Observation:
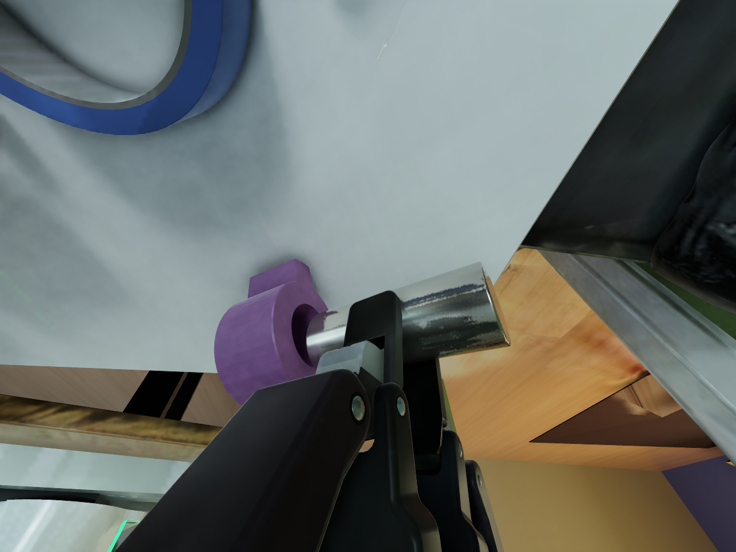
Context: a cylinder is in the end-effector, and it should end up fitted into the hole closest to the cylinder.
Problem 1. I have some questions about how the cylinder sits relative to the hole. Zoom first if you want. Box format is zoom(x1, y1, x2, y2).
zoom(160, 150, 530, 520)
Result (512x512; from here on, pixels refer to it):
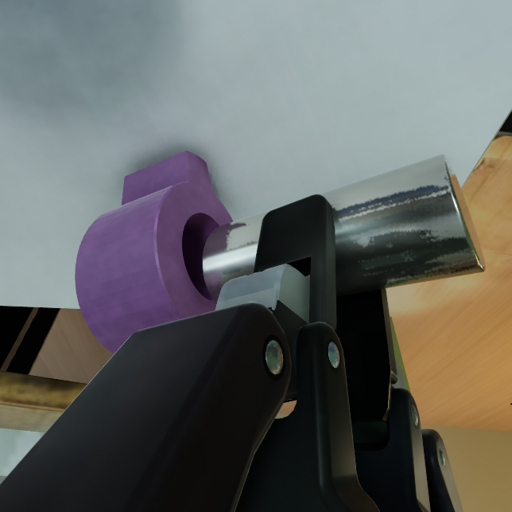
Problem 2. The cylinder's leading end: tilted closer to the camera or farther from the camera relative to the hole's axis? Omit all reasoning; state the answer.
farther
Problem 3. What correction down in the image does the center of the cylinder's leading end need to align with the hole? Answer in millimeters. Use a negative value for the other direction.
-6.7
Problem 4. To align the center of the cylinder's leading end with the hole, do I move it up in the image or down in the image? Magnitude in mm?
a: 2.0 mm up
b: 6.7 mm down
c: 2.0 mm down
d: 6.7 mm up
d
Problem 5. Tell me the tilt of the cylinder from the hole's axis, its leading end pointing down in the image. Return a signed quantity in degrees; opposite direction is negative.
-2
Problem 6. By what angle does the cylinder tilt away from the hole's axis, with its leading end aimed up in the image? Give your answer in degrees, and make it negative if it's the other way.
2
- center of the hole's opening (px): (210, 255)
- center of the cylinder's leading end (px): (232, 267)
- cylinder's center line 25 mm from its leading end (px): (288, 253)
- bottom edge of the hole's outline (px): (221, 300)
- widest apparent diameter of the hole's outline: 90 px
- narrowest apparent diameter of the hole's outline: 48 px
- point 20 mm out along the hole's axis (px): (256, 240)
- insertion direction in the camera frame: [-0.91, 0.33, 0.26]
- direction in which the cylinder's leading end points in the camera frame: [-0.83, 0.31, 0.46]
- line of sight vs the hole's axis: 59°
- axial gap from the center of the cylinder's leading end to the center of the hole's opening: 8.4 mm
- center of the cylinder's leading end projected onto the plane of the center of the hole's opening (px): (213, 273)
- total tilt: 12°
